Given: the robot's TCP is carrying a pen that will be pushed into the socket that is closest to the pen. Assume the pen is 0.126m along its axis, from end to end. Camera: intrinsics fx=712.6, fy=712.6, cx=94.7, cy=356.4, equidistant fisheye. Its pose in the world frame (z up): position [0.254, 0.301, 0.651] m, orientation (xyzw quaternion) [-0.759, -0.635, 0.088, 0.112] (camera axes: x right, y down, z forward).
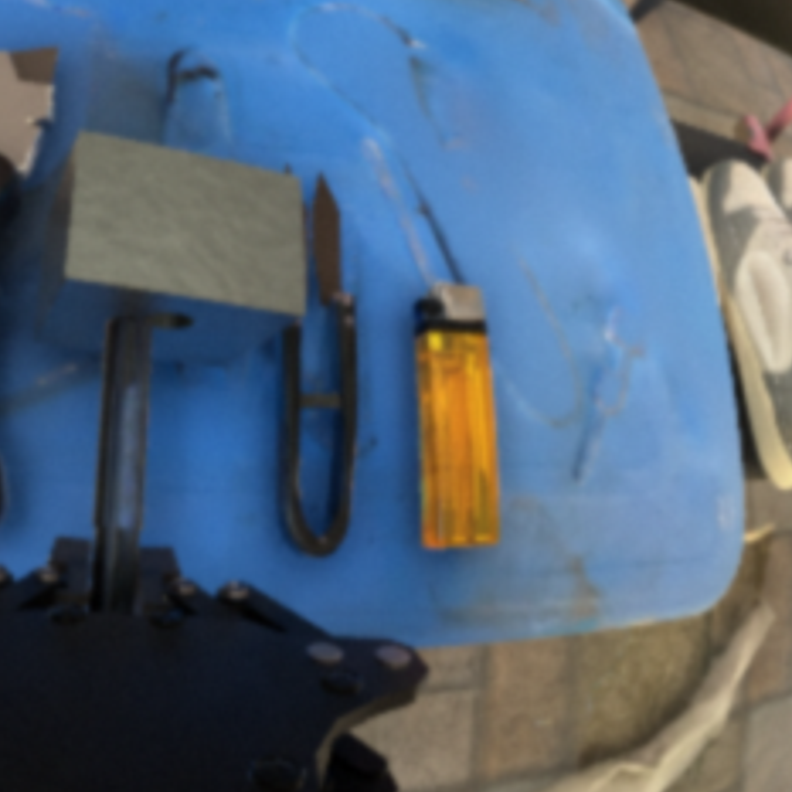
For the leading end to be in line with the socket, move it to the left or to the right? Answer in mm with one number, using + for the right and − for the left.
9
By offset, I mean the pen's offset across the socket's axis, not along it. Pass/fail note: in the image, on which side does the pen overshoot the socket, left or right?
Left
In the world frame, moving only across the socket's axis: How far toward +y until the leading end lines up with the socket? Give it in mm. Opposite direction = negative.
9
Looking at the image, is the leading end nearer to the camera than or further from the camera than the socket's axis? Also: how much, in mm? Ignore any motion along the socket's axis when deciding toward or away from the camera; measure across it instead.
Hard to tell from this view: somewhere between 9 mm nearer and 2 mm further. A closer look or another angle would help.
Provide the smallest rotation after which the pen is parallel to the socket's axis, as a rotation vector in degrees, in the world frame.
[0, 0, 0]
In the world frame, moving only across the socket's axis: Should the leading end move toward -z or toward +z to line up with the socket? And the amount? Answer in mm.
Hard to tell from this view: somewhere between 4 mm -z and 6 mm +z. I'd look again from closer, or from another side.
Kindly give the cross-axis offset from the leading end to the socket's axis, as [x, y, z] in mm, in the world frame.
[2.4, 9.3, -2.2]
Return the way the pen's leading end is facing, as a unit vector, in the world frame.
[-0.97, 0.25, 0.00]
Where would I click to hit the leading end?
(129, 320)
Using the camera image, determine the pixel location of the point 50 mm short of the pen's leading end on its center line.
(114, 532)
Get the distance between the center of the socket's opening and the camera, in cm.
17.3 cm
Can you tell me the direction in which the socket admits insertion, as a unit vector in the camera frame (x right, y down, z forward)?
[0.07, -0.96, 0.28]
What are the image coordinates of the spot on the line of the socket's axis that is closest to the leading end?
(168, 326)
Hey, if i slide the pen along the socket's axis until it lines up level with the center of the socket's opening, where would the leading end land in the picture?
(129, 315)
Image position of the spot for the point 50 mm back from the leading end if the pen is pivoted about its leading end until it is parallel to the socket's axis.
(115, 532)
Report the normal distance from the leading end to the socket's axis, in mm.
10 mm
